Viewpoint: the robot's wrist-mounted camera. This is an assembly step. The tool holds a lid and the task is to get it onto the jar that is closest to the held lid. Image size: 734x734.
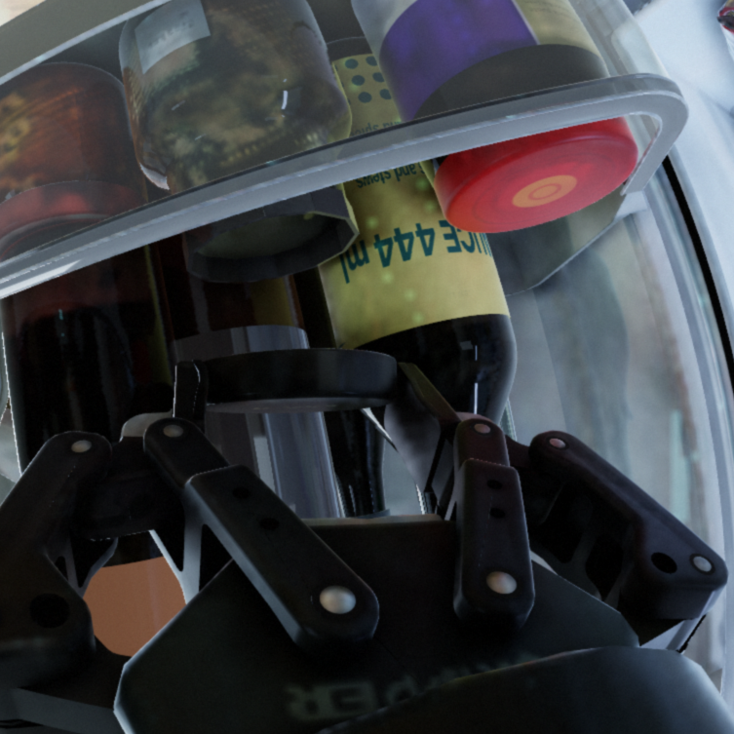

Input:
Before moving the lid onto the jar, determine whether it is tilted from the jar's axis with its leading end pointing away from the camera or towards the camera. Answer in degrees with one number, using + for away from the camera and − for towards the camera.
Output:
-0.9
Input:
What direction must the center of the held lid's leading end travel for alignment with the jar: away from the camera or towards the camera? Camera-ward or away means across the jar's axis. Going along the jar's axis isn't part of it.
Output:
towards
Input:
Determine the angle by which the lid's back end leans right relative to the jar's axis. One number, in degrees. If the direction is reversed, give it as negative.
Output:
-8.8
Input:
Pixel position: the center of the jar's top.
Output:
(273, 252)
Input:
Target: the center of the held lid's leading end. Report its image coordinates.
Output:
(295, 365)
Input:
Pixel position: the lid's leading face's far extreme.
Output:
(298, 377)
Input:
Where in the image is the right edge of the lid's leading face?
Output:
(395, 361)
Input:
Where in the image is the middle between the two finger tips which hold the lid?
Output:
(293, 388)
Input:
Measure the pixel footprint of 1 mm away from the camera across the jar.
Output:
1.2
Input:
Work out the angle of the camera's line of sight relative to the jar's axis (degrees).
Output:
69.5
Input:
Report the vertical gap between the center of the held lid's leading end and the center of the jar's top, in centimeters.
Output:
3.35
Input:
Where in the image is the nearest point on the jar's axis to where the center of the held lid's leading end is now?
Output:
(296, 362)
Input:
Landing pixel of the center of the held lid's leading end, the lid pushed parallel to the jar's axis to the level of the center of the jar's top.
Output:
(273, 258)
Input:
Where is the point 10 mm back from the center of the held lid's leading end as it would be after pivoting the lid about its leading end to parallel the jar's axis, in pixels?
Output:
(301, 399)
